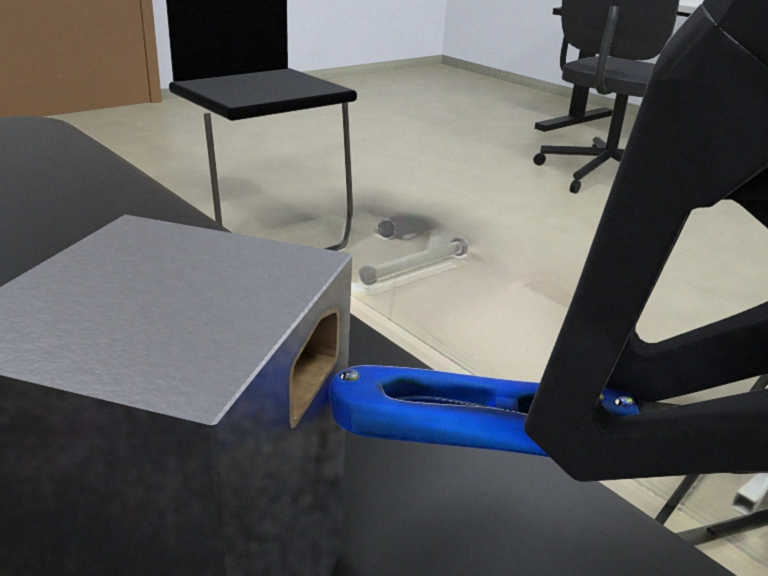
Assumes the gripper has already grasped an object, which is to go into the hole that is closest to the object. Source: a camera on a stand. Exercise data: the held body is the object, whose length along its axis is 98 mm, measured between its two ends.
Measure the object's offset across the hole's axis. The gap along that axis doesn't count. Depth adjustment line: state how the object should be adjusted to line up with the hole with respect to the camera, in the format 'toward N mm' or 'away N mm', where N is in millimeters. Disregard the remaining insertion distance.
toward 13.9 mm
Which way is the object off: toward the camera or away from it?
Away from the camera, 13.9 mm.
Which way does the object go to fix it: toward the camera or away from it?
Toward the camera, 13.9 mm.
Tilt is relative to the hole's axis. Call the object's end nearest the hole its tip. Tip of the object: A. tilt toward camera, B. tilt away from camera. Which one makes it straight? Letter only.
A
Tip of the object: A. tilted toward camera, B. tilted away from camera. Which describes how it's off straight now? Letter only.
B
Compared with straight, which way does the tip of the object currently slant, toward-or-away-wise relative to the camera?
Away from the camera
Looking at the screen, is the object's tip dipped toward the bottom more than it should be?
Yes
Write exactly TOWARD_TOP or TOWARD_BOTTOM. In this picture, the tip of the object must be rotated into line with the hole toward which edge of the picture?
TOWARD_TOP
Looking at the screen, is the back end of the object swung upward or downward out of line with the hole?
upward
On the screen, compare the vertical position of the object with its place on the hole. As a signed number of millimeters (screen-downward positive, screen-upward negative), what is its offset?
+6.5 mm
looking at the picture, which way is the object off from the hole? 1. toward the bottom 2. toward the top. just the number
1
